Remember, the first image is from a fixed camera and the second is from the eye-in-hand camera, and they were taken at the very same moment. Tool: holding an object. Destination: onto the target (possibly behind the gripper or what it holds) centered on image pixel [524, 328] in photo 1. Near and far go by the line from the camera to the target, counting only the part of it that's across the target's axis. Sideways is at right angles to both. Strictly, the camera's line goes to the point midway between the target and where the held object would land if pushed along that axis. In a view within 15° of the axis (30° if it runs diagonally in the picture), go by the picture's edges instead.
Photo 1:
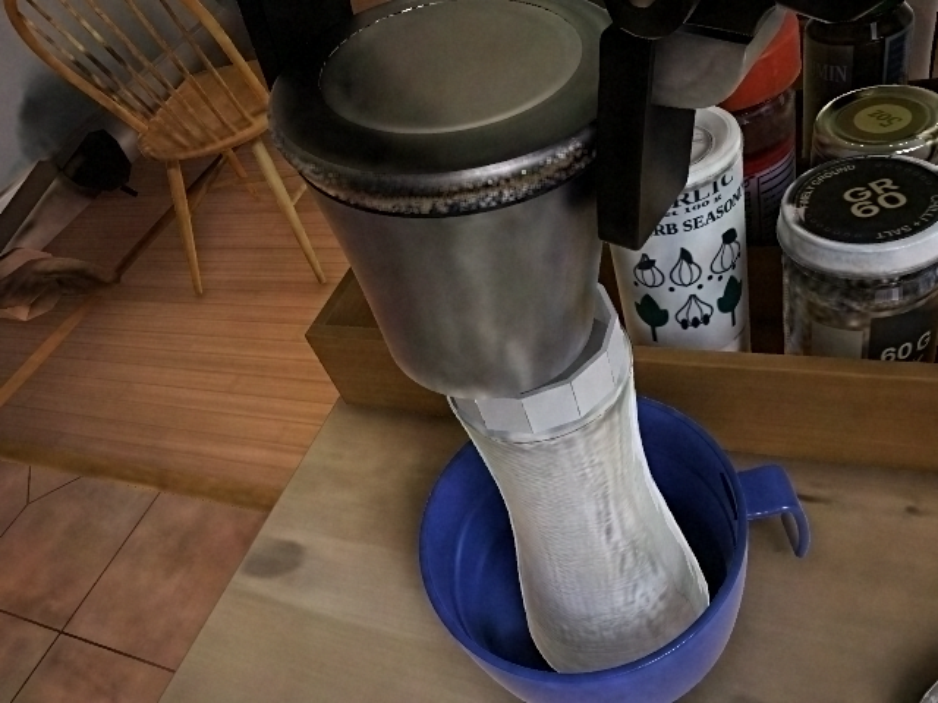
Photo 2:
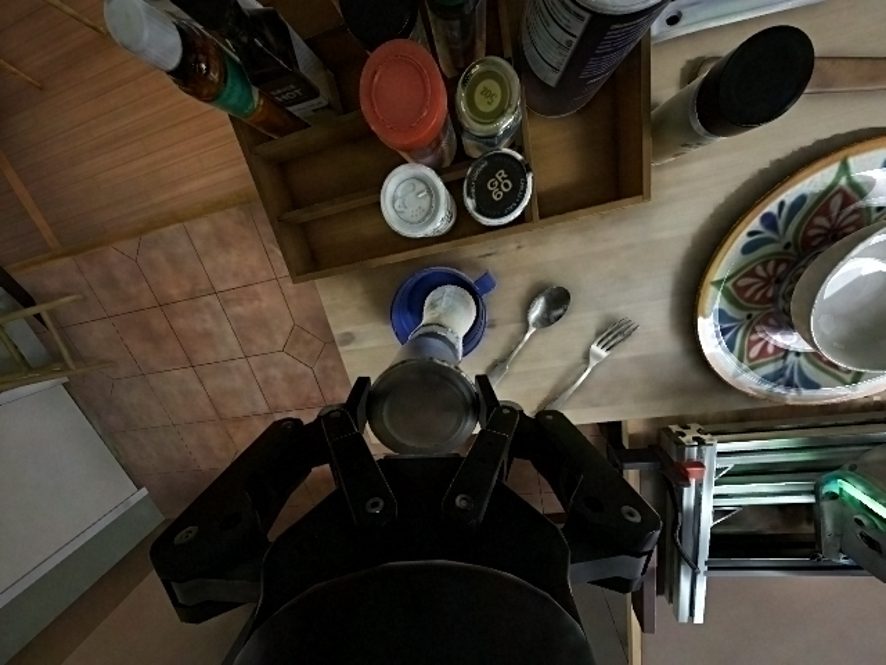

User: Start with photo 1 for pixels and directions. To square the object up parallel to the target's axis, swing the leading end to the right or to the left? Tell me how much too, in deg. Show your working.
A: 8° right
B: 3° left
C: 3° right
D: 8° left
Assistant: Leading end at (488, 317)
50 mm back along its center line: (459, 127)
If it were straight, that would be at (416, 126)
The difference has a component of 39.5 px to the right
At about 5.44 px/mm, that's 39.5 / 5.44 = 7.3 mm
Its back end leans asin(7.3 / 50) = 8° that way, so its leading end points to the left
Answer: A
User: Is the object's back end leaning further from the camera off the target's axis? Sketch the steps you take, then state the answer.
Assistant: If it were straight, the object would be seen about 50° from end-on
It's seen about 44° from end-on
Its back end leans 50 - 44 = 6° nearer to the camera, so its leading end points further from the camera
Answer: no
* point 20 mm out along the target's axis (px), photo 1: (502, 264)
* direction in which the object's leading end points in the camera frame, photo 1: [0.12, 0.66, 0.74]
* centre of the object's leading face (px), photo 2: (424, 366)
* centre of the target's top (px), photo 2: (432, 356)
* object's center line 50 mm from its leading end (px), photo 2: (423, 401)
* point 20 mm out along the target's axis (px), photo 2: (427, 367)
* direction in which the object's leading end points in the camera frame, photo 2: [-0.05, -0.30, 0.95]
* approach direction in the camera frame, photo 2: [0.12, -0.33, 0.94]
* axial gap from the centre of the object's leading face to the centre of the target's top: 7.6 mm
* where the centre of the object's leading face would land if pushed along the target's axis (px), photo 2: (426, 362)
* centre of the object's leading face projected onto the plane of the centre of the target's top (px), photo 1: (496, 340)
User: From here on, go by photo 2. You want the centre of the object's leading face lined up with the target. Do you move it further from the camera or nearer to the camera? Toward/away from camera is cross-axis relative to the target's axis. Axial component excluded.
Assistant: nearer
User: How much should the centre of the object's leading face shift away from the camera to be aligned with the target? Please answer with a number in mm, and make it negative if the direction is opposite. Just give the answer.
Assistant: -6.7
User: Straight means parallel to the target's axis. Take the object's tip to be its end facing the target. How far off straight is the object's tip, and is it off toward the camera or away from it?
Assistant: 5°, away from the camera
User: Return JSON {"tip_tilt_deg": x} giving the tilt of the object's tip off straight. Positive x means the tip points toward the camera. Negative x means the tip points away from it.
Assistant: {"tip_tilt_deg": -5}
